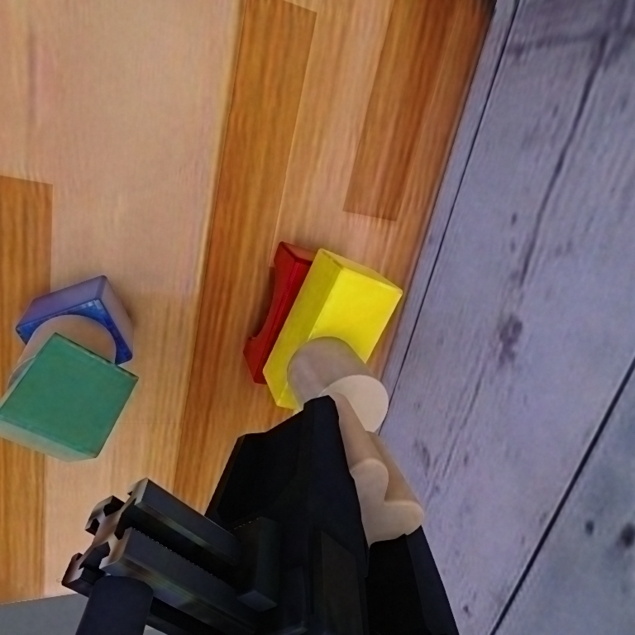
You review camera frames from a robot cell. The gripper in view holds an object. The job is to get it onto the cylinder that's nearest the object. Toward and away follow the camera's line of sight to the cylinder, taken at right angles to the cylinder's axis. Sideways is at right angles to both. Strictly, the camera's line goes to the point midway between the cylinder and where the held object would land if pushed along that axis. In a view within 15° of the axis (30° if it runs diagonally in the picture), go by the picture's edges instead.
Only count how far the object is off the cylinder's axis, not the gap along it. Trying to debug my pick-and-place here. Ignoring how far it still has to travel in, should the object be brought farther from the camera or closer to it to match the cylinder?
Farther
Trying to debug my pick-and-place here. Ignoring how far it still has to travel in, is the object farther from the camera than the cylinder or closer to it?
Closer
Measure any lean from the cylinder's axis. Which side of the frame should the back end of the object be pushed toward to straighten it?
Right
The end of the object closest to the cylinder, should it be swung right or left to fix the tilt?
It should be swung left.
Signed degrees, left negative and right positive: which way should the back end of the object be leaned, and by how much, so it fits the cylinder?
+3°
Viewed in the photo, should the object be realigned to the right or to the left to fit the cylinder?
Right
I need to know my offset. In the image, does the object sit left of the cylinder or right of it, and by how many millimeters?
Left of it, 12.0 mm
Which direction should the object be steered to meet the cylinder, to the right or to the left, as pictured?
It should be steered to the right.
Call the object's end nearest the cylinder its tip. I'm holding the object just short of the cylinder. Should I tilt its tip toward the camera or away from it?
Toward the camera.
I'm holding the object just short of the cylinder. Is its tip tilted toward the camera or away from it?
Away from the camera.
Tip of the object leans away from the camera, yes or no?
Yes
